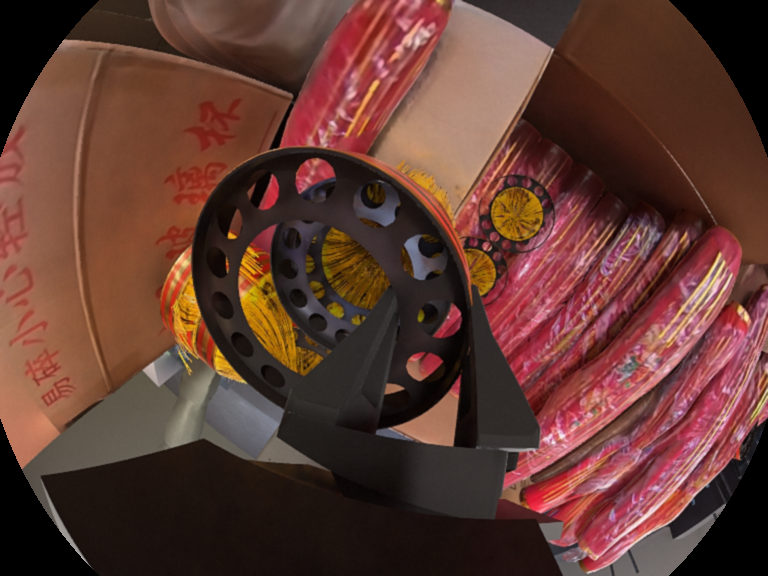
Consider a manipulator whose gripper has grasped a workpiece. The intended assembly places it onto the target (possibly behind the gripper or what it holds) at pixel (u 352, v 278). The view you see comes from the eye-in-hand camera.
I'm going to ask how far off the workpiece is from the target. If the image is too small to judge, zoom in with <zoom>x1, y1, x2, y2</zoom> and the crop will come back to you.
<zoom>220, 0, 690, 470</zoom>
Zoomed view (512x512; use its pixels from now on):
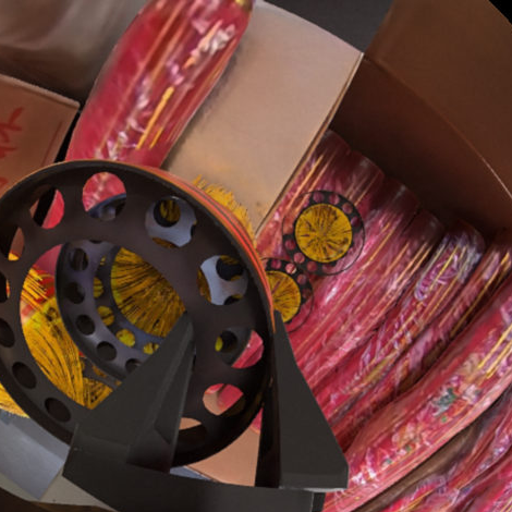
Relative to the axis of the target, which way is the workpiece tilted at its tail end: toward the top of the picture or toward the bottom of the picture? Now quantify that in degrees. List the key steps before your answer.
Leading end at x=115, y=321
30 mm back along its center line: x=89, y=348
If it were straight, that would be at x=89, y=347
The difference has a component of 1.0 px toward the bottom of the picture
At about 1.9 px/mm, that's 1.0 / 1.9 = 0.5 mm
Its tail end leans asin(0.5 / 30) = 1° that way, so its leading end points toward the top of the picture
Answer: 1° down
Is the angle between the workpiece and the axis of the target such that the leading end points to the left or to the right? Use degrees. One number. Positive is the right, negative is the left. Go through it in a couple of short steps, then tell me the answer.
Leading end at x=115, y=321
30 mm back along its center line: x=89, y=348
If it were straight, that would be at x=89, y=347
The difference has a component of 0.0 px to the left
At about 1.86 px/mm, that's 0.0 / 1.86 = 0.0 mm
Its tail end leans asin(0.0 / 30) = 0° that way
Answer: 0
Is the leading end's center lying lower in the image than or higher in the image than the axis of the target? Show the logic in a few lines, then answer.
Leading end at x=115, y=321, target at x=144, y=303
Gap along the axis ≈ 63.2 mm
Pushed straight on, it lands at x=152, y=287
Its miss has a component of 17.3 px toward the top of the picture
Scale that way ≈ 1.28 px/mm
Offset = 17.3 / 1.28 = 13.5 mm
Answer: Higher
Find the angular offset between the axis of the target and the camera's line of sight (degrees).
29
